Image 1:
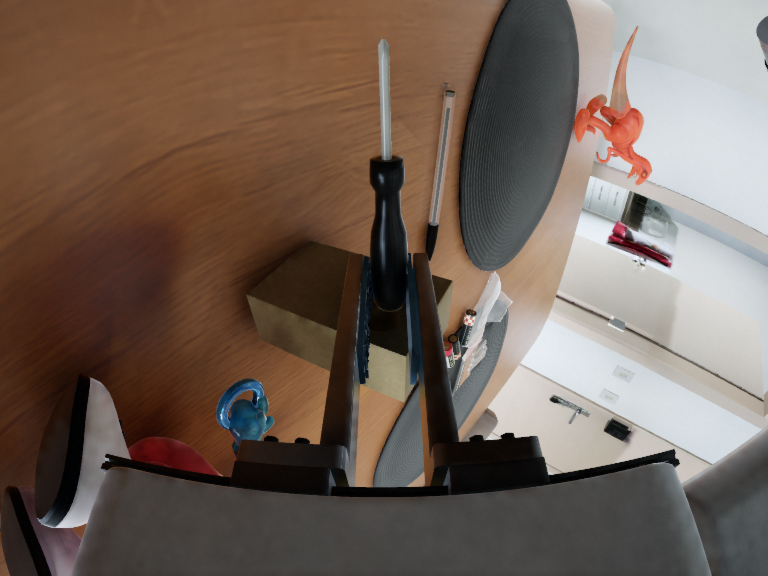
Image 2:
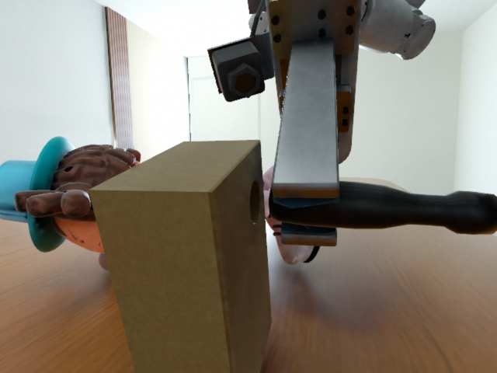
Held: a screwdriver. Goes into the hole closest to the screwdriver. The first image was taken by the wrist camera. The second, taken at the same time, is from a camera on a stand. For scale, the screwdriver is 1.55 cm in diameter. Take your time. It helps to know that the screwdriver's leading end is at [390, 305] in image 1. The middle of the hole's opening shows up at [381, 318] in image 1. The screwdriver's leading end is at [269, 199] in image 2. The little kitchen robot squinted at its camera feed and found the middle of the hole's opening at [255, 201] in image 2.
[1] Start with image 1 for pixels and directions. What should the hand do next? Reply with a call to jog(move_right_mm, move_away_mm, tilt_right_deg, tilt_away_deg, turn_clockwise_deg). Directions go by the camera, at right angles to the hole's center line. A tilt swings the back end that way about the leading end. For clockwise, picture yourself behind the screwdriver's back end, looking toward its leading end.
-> jog(-4.1, -2.2, 0, -3, 0)
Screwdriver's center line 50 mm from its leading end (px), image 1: [387, 199]
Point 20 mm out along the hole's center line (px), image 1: [380, 283]
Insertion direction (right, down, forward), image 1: [0.02, 0.78, 0.63]
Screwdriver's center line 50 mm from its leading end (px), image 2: [429, 209]
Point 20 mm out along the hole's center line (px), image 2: [311, 203]
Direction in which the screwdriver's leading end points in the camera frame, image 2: [-0.96, -0.05, 0.27]
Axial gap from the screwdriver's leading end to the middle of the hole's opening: 6.0 mm
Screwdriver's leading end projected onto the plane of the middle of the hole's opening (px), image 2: [252, 199]
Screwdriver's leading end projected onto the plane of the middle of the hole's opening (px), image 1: [390, 315]
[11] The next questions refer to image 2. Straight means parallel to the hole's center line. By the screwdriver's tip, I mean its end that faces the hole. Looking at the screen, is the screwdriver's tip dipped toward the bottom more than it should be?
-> No
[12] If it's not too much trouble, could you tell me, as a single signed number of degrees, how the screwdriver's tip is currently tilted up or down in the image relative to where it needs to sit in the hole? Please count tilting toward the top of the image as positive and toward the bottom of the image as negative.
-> +2°
